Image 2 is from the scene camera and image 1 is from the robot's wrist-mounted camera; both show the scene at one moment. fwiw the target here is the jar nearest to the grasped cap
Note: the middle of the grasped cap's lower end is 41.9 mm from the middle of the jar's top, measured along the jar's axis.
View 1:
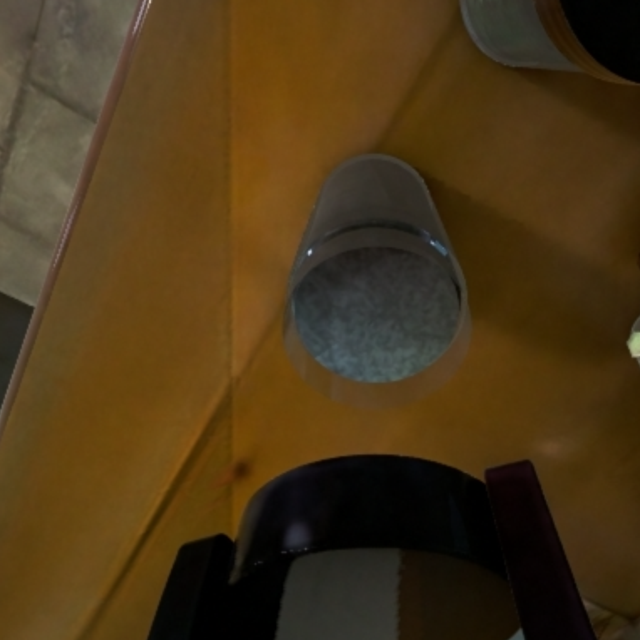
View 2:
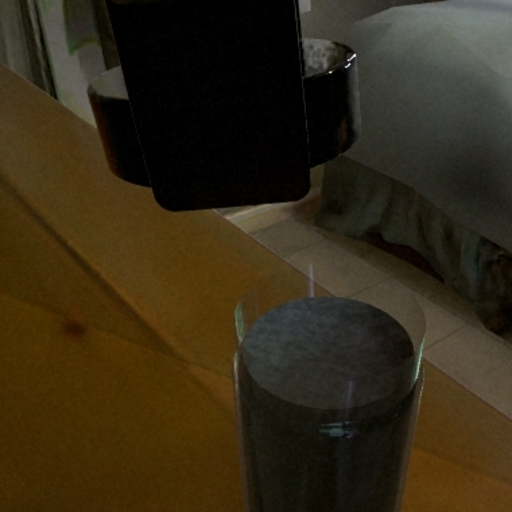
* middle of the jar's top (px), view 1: [377, 316]
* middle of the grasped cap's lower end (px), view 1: [376, 536]
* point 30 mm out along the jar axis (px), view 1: [379, 401]
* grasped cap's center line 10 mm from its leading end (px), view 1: [375, 600]
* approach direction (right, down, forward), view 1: [-0.04, -0.50, 0.87]
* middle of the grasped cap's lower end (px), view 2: [236, 142]
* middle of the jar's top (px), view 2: [328, 346]
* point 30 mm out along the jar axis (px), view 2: [334, 221]
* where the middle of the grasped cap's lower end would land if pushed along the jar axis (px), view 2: [247, 326]
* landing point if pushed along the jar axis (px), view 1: [374, 384]
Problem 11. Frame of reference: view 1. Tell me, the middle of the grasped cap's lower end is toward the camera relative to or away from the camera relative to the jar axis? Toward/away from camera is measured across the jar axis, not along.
away
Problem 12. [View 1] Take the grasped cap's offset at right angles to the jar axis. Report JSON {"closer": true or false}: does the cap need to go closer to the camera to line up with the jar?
{"closer": true}
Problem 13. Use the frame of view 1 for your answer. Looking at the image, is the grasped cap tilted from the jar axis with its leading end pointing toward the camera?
yes
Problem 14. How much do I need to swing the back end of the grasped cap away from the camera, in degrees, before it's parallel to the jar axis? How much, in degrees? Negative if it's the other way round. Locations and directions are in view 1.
-8
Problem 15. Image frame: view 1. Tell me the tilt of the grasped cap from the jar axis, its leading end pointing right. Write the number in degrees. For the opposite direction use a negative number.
2
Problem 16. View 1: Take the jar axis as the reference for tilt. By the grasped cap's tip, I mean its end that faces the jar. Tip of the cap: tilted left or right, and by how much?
Right by 2°
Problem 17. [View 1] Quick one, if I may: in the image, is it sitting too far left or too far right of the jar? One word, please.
left
